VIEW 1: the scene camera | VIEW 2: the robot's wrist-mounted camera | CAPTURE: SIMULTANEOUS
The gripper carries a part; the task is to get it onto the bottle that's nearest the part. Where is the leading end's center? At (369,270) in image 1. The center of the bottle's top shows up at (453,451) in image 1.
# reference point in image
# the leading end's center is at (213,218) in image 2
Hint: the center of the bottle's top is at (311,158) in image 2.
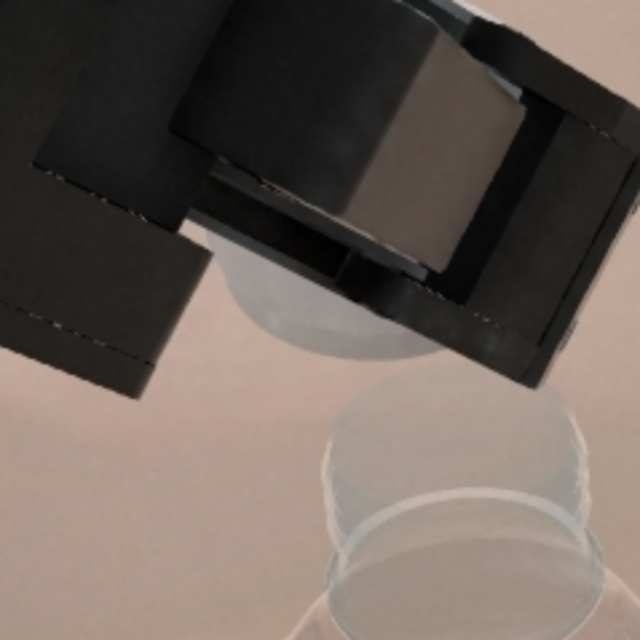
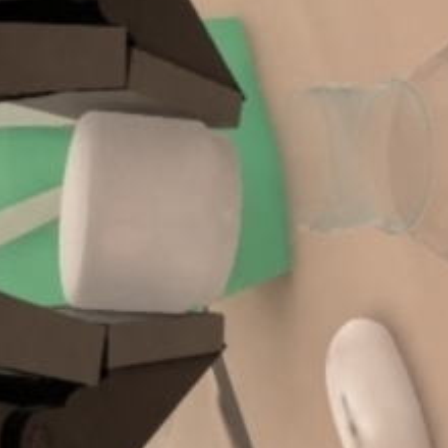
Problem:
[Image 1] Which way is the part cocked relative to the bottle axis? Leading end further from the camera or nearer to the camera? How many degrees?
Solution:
Further, 5°
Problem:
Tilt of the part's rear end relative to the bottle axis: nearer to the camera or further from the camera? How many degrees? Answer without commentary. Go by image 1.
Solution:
Nearer, 5°
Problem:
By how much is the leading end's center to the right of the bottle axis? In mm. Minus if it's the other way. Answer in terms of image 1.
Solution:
-6.6
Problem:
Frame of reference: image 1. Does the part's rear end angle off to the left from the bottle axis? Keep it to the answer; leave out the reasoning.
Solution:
No
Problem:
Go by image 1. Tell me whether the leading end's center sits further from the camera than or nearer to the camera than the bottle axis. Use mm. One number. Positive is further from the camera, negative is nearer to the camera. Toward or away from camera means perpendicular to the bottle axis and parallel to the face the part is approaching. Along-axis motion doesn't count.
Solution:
6.6
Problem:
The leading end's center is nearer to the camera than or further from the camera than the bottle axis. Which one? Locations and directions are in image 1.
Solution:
Further
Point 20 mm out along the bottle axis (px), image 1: (438,287)
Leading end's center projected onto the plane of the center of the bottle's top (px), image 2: (312,211)
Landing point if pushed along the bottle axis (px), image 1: (384,420)
